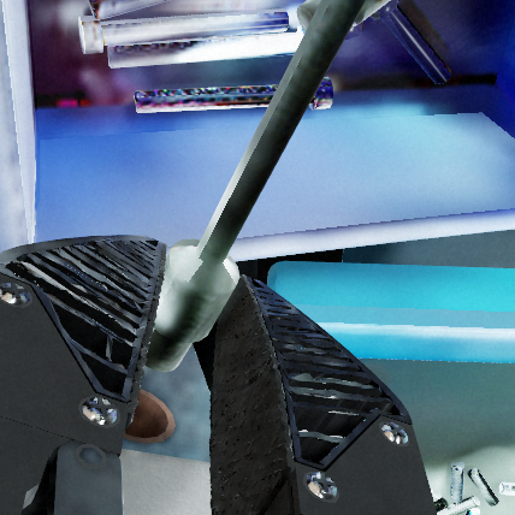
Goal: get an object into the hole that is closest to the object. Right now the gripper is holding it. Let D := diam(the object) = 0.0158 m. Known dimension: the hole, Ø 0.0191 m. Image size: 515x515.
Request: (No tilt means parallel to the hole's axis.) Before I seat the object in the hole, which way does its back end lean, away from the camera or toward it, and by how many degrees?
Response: Toward the camera, by 15.7 degrees.
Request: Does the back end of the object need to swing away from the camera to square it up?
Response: Yes
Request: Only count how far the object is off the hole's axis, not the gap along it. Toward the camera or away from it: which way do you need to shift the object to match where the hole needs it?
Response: Away
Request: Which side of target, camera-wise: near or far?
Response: Near.
